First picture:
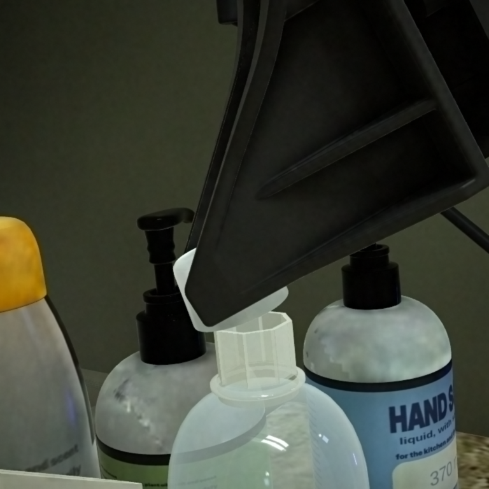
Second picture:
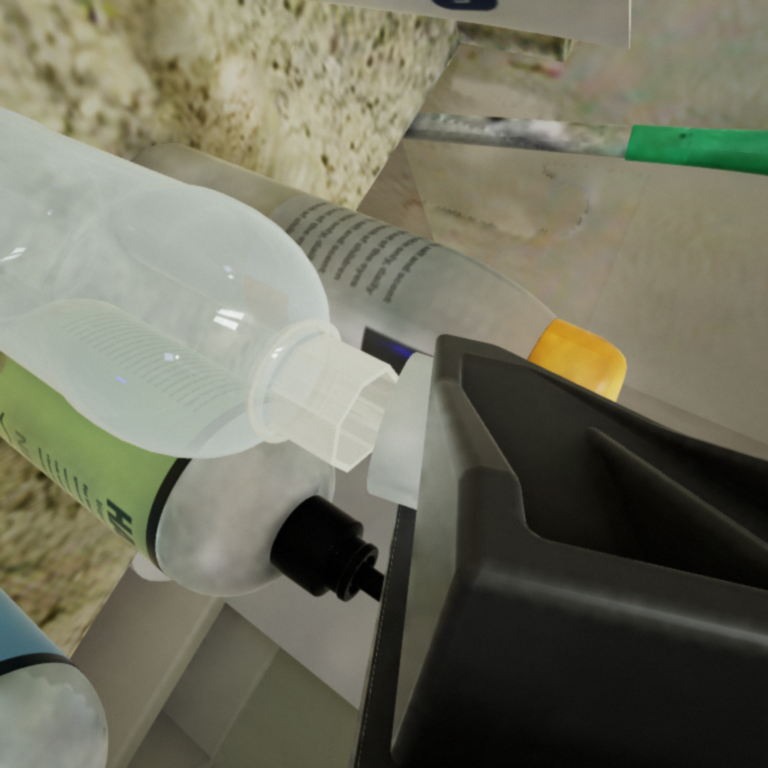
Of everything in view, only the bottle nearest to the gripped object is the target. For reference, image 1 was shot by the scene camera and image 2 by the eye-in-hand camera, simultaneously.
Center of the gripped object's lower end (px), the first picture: [241, 309]
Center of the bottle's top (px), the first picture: [251, 321]
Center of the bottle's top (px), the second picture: [368, 419]
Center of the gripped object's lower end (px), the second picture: [393, 422]
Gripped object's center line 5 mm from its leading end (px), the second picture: [417, 430]
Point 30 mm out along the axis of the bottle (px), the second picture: [507, 495]
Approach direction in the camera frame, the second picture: [-0.82, -0.41, 0.39]
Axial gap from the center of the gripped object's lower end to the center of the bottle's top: 4.3 mm
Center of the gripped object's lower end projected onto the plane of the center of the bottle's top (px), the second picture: [375, 412]
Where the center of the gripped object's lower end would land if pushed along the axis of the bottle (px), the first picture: [242, 323]
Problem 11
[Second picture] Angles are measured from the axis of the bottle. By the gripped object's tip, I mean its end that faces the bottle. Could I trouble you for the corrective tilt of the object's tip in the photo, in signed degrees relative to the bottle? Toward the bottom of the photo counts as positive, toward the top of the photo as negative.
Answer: -9°
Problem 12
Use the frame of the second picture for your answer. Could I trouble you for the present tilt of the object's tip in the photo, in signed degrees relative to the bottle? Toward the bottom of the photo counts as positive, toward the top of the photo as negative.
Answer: +9°
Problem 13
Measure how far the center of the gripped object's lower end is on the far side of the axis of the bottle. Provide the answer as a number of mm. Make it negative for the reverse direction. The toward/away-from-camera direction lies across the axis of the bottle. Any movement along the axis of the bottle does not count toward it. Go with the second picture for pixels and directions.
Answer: 1.9
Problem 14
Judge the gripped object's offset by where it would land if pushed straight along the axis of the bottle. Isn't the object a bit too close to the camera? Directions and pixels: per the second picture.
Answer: No
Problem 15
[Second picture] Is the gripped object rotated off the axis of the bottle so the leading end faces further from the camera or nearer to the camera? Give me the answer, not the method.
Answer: Nearer
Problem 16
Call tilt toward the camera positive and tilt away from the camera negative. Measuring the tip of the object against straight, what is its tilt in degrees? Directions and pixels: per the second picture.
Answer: +12°
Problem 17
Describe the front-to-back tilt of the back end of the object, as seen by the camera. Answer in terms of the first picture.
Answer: Leaning toward the camera
